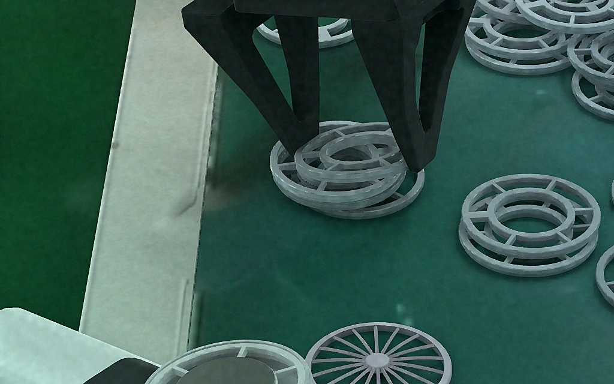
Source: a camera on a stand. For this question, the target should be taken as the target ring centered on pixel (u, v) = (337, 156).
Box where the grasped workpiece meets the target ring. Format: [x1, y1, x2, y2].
[230, 0, 600, 370]
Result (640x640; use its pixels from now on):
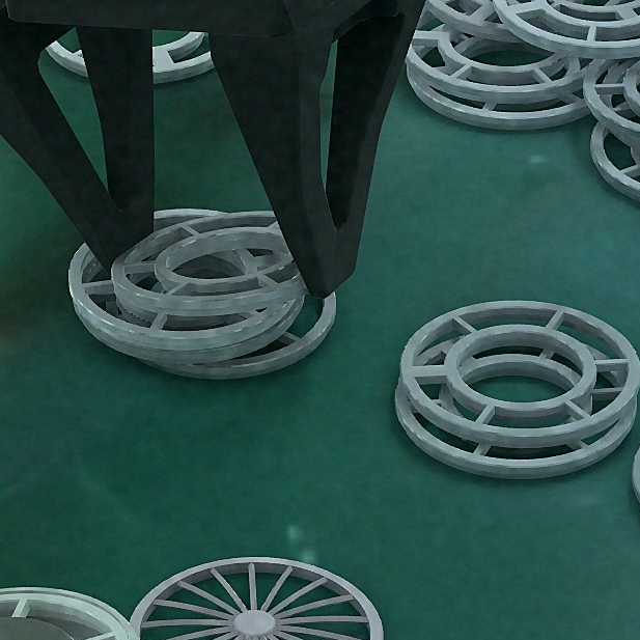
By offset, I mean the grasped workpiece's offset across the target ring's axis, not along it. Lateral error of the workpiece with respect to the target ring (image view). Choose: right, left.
Right
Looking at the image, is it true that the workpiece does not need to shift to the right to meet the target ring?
Yes
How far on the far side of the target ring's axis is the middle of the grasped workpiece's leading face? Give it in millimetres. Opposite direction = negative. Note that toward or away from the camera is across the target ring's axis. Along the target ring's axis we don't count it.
-13
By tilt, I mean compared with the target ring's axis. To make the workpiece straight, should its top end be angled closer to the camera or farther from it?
It should be angled closer to the camera.
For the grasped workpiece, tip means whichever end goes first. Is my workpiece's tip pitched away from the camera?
No.
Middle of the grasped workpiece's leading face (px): (231, 272)
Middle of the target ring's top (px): (184, 270)
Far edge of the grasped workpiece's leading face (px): (232, 232)
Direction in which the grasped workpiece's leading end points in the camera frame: [0.14, 0.92, 0.37]
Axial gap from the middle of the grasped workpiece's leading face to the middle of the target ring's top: 8 mm
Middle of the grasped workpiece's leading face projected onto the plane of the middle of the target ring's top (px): (231, 301)
